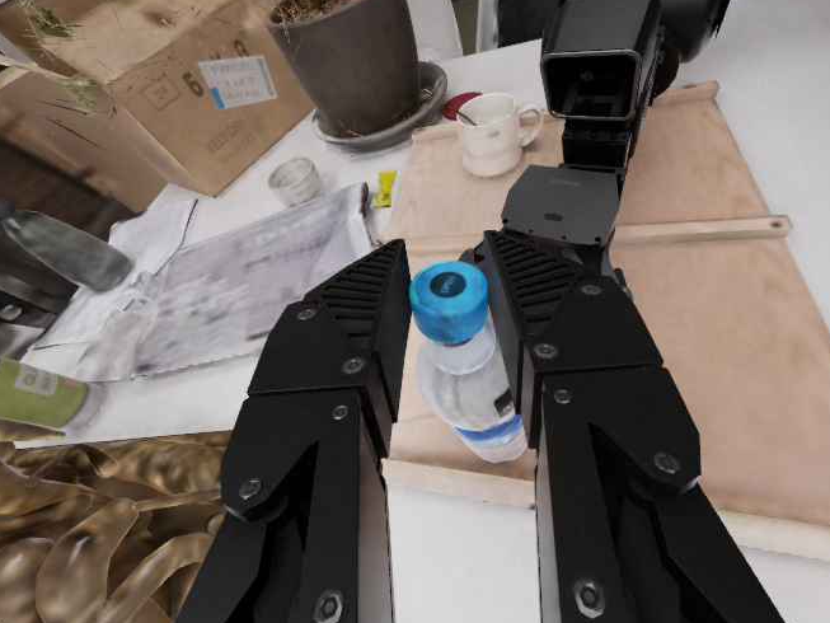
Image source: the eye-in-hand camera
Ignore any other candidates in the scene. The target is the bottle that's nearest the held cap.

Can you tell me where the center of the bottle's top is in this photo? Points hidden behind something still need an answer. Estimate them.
[453, 324]
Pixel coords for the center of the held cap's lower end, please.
[450, 313]
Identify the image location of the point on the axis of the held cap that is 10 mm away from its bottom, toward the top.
[449, 297]
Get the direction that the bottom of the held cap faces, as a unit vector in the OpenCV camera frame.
[0.09, 0.65, 0.76]
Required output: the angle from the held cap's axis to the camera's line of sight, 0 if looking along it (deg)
41
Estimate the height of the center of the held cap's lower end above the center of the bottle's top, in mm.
8.4
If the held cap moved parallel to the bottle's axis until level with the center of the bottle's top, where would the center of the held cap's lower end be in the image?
[454, 323]
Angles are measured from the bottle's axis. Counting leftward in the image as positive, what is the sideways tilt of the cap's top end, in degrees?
-11°
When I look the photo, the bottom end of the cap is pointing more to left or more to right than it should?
left
